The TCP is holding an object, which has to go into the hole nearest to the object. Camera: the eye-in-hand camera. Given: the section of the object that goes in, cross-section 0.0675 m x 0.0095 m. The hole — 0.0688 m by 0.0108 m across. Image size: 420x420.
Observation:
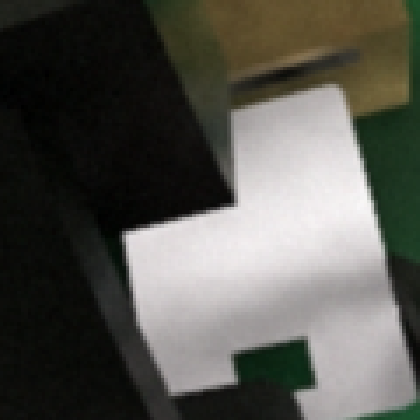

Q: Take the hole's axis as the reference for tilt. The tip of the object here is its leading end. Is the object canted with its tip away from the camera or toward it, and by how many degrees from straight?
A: Tip away from the camera, 7°

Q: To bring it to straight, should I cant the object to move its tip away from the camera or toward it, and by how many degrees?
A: Tip toward the camera, 7°

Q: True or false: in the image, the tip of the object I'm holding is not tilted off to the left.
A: True
